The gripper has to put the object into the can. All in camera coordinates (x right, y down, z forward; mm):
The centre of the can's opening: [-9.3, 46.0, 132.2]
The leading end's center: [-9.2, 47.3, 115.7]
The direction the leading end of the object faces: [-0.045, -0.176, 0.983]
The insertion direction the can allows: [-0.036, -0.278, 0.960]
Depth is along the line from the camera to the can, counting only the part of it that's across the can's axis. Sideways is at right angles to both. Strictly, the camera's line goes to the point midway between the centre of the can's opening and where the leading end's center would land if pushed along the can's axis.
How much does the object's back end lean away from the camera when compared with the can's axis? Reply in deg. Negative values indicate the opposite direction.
-6
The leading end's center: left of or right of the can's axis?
Left
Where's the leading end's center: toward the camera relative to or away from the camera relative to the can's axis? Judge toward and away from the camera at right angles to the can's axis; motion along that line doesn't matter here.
Toward
